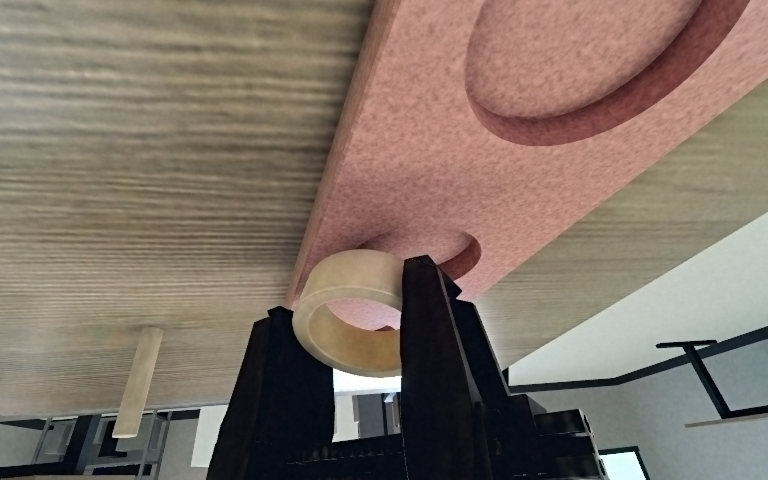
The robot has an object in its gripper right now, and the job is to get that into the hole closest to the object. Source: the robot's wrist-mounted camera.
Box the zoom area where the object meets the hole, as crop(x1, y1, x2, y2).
crop(210, 90, 570, 450)
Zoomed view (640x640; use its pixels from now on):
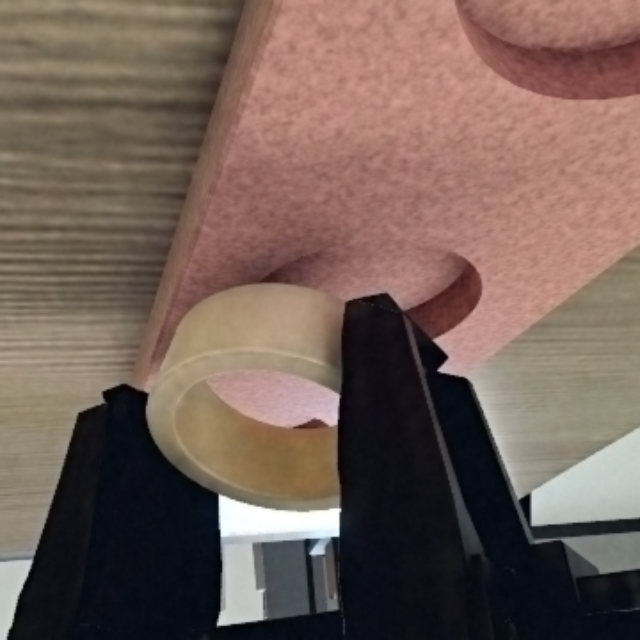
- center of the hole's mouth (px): (362, 309)
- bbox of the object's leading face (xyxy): [174, 281, 405, 441]
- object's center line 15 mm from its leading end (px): (272, 441)
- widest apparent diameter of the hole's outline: 242 px
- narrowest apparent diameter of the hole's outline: 115 px
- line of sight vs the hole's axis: 61.7 degrees
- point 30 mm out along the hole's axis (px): (387, 471)
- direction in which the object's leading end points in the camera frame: [0.13, -0.62, 0.78]
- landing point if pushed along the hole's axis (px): (283, 311)
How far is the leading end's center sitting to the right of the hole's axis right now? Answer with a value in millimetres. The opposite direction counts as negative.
-14.6
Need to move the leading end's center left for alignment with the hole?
no
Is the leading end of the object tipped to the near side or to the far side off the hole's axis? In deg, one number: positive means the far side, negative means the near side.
19.8
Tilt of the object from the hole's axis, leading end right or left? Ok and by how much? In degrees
right, 11.1 degrees
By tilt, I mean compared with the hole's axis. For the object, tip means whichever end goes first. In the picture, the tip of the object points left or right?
right
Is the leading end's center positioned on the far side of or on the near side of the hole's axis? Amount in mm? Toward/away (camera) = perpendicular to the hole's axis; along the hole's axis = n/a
near side, 2.6 mm
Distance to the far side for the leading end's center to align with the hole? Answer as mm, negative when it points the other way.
2.6
